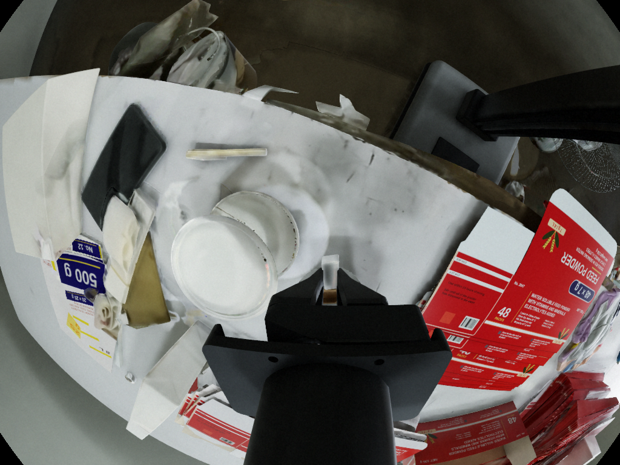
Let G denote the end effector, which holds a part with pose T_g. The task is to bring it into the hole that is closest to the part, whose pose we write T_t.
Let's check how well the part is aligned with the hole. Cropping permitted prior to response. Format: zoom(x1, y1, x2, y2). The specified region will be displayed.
zoom(270, 220, 370, 320)
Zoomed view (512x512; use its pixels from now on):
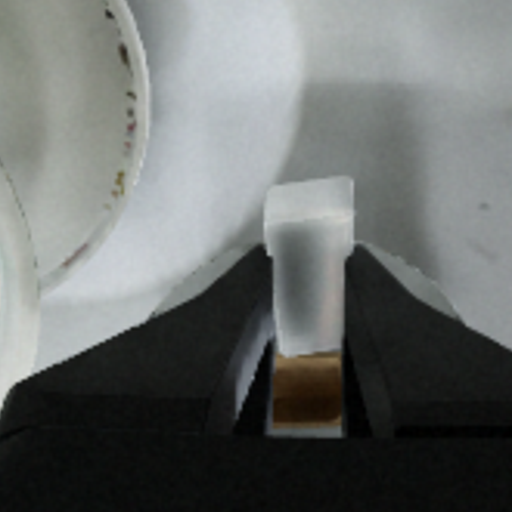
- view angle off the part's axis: 47 degrees

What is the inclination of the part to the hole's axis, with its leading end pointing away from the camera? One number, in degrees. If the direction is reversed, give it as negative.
-21

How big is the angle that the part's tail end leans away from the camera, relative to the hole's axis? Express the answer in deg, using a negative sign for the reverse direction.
21
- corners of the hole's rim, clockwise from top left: x=262, y=358, x=342, y=357, x=341, y=422, x=260, y=422
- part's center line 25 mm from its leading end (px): x=306, y=206

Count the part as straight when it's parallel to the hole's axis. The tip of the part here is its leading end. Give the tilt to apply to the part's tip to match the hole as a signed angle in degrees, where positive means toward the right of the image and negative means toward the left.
+4°

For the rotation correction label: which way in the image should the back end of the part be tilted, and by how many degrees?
Left, 4°
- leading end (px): x=310, y=338
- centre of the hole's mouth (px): x=301, y=390
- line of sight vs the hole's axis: 23 degrees
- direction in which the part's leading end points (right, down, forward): [0.07, 0.86, 0.51]
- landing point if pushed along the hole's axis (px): x=316, y=386
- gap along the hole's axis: 18.5 mm
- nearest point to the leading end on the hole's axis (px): x=294, y=342

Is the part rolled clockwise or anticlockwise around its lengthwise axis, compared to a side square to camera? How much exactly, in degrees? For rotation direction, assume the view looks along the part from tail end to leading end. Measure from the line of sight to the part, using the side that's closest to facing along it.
clockwise, 1 degree
